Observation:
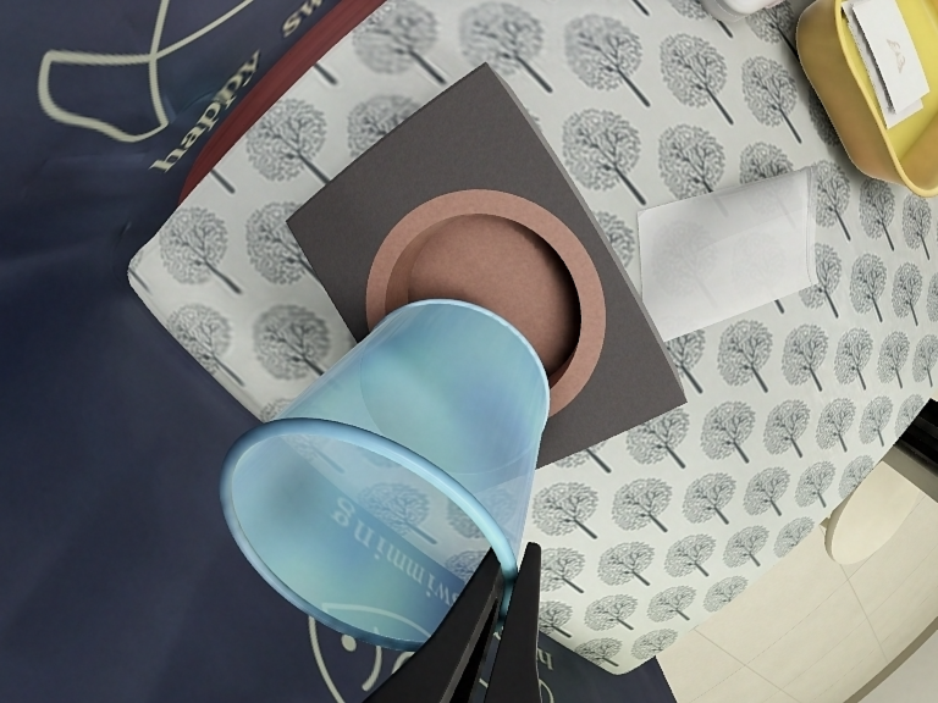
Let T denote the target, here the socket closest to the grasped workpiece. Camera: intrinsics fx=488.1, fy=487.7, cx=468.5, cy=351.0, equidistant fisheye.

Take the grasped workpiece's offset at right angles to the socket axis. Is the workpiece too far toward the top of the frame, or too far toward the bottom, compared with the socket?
Too far toward the bottom
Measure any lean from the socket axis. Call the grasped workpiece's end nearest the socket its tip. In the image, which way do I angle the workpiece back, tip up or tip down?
Tip down
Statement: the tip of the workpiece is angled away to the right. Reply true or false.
false
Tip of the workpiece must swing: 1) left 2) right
2
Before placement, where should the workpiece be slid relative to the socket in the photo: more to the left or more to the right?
It should be slid more to the right.
